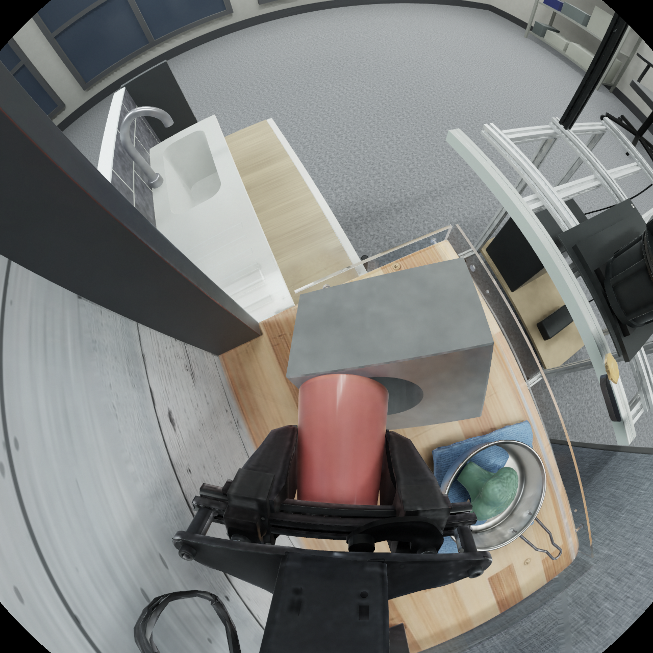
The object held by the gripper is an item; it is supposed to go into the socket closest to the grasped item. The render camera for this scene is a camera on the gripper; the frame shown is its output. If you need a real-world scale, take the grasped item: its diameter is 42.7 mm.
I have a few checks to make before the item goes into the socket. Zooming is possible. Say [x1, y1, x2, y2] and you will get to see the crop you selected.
[170, 240, 480, 550]
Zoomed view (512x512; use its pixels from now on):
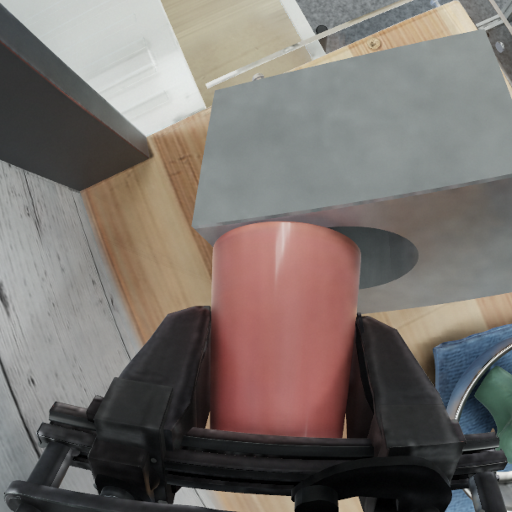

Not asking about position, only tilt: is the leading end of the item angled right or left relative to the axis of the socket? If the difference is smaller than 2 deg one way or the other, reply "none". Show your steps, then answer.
Leading end at (286, 256)
50 mm back along its center line: (276, 431)
If it were straight, that would be at (277, 431)
The difference has a component of 1.3 px left
At about 4.01 px/mm, that's 1.3 / 4.01 = 0.3 mm
Its rear end leans asin(0.3 / 50) = 0° that way
=> none

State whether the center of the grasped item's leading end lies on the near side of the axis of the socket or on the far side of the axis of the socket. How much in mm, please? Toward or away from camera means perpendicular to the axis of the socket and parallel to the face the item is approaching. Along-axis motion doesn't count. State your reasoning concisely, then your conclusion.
Leading end at (286, 256), socket at (342, 262)
Gap along the axis ≈ 1.2 mm
Pushed straight in, it lands at (287, 252)
Its miss has a component of 9.8 px to the near side
Scale that way ≈ 1.43 px/mm
Offset = 9.8 / 1.43 = 6.9 mm
=> Near side, 6.9 mm

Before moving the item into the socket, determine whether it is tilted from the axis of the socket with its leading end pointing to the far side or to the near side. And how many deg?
0 deg

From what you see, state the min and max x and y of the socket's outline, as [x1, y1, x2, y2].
[266, 226, 418, 290]

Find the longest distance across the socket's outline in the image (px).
152 px

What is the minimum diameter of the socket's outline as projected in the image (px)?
64 px

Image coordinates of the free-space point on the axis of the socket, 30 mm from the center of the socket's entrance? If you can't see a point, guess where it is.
(343, 359)

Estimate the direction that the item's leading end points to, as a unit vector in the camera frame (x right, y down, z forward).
[0.08, -0.78, 0.62]

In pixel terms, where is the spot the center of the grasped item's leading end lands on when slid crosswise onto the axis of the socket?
(342, 266)
